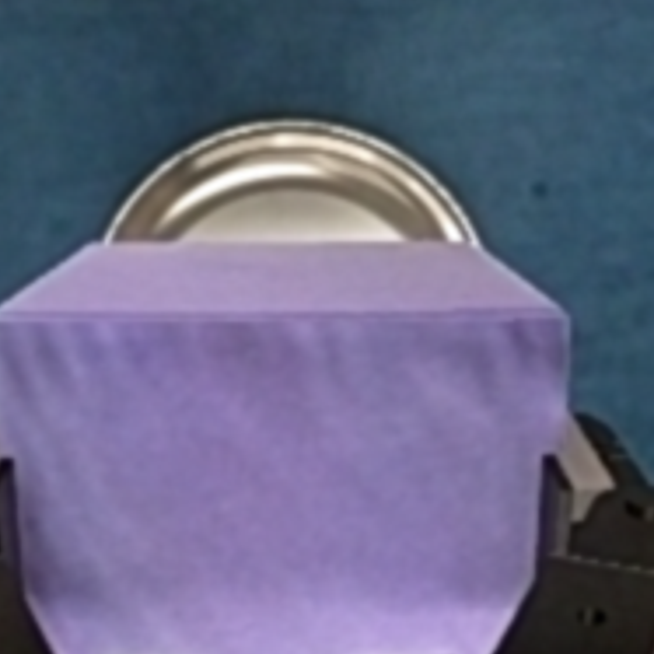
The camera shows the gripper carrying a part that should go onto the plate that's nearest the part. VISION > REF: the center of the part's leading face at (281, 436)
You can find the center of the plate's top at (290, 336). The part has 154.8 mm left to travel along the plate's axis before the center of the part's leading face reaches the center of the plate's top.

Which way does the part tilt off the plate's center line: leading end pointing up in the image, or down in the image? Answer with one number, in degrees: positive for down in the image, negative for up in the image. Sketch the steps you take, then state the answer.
Leading end at (281, 436)
50 mm back along its center line: (282, 539)
If it were straight, that would be at (279, 540)
The difference has a component of 1.1 px up in the image
At about 6.48 px/mm, that's 1.1 / 6.48 = 0.2 mm
Its rear end leans asin(0.2 / 50) = 0° that way
So: 0
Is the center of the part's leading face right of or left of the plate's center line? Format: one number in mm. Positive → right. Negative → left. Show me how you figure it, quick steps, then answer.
Leading end at (281, 436), plate at (290, 336)
Gap along the axis ≈ 154.8 mm
Pushed straight on, it lands at (284, 293)
Its miss has a component of 6.5 px left
Scale that way ≈ 3.08 px/mm
Offset = 6.5 / 3.08 = 2.1 mm
So: -2.1
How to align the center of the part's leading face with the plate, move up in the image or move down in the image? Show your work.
Leading end at (281, 436), plate at (290, 336)
Gap along the axis ≈ 154.8 mm
Pushed straight on, it lands at (284, 293)
Its miss has a component of 43.3 px up in the image
Scale that way ≈ 3.02 px/mm
Offset = 43.3 / 3.02 = 14.3 mm
So: down
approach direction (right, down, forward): [0.03, -0.09, 1.00]
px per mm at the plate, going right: 3.1
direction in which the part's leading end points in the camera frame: [0.02, -0.09, 1.00]
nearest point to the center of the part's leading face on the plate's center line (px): (292, 508)
